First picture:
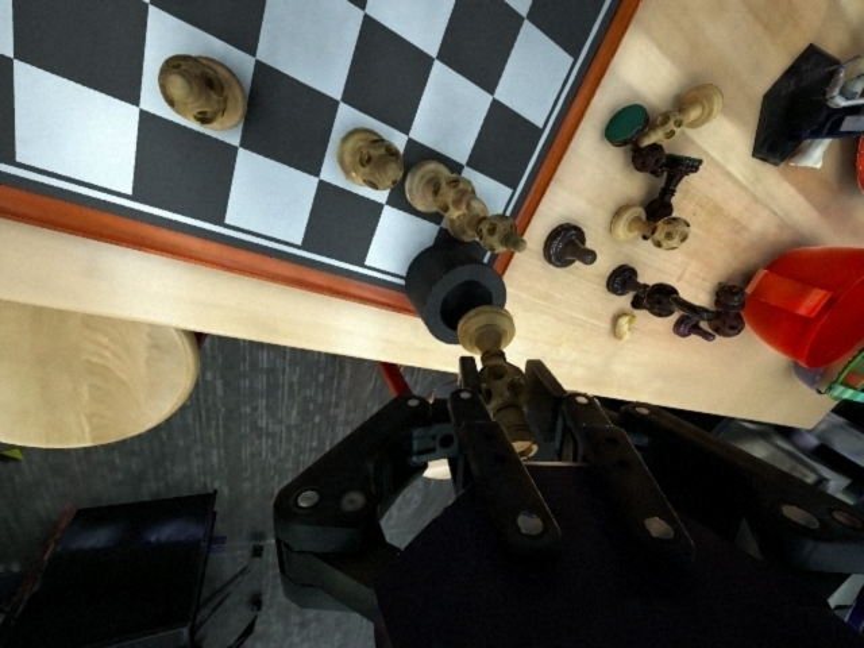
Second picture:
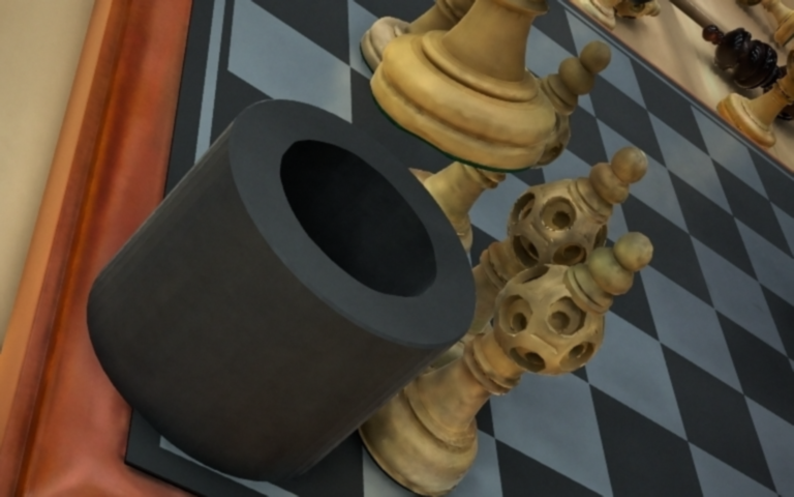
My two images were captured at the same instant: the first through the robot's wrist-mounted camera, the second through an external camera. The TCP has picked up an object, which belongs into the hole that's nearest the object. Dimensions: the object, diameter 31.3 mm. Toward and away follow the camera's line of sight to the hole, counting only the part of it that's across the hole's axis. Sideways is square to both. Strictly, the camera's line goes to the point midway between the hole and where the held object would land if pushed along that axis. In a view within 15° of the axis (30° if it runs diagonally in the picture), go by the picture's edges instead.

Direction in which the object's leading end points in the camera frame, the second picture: [-0.37, 0.81, 0.46]
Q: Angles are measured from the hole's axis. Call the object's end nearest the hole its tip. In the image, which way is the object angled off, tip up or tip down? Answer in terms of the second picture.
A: Tip down
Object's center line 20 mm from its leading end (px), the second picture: (502, 17)
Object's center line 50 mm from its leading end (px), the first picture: (504, 399)
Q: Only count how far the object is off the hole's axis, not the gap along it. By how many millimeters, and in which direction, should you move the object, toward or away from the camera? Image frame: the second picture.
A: 0.7 mm toward the camera
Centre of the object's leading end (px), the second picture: (454, 123)
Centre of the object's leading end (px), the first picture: (484, 325)
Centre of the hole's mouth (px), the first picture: (467, 306)
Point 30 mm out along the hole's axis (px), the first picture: (489, 330)
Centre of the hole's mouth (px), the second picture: (360, 216)
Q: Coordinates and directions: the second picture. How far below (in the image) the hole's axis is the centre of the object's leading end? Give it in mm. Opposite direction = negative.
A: -0.1
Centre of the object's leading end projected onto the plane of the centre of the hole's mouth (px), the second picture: (361, 214)
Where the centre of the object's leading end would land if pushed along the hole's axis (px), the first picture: (466, 306)
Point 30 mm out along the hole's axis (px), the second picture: (473, 105)
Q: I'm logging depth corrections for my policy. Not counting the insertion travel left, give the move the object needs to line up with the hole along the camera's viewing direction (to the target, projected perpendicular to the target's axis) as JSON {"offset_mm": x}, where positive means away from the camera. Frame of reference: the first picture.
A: {"offset_mm": 0.7}
